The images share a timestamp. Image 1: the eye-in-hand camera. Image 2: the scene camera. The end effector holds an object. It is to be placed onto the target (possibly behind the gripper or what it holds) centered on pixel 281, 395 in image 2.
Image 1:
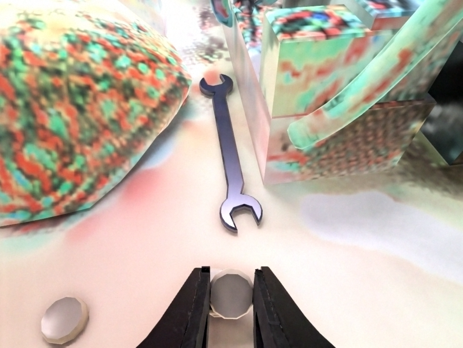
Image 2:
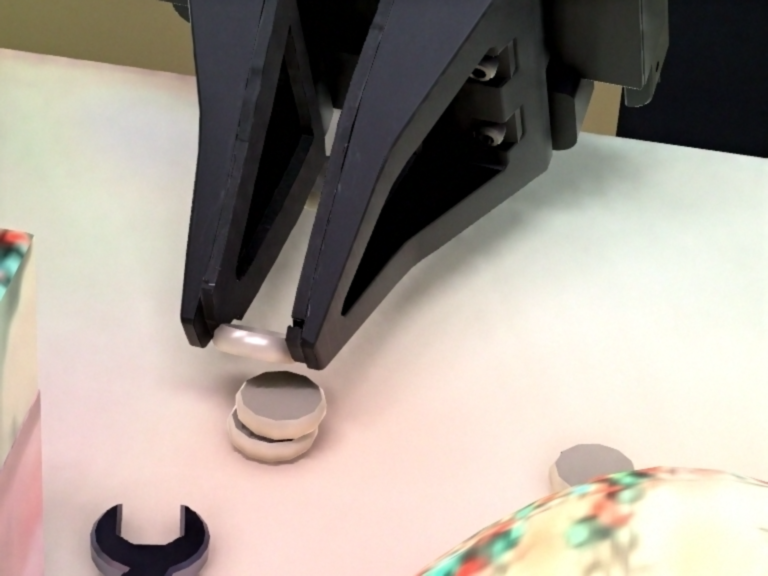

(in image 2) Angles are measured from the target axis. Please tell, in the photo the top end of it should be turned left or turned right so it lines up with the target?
left
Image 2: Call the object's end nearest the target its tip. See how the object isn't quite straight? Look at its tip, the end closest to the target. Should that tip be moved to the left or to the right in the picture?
Right
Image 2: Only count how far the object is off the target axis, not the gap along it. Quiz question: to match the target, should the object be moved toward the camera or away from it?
Toward it
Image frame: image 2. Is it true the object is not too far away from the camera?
No
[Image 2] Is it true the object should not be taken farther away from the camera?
Yes
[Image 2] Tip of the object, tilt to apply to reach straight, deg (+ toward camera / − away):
-33°
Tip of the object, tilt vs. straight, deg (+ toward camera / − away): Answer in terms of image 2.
33°
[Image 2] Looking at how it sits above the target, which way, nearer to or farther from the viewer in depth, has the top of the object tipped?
Away from the viewer
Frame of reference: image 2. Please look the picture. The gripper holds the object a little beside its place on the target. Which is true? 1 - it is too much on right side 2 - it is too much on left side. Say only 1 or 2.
2
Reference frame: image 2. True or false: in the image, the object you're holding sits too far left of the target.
True
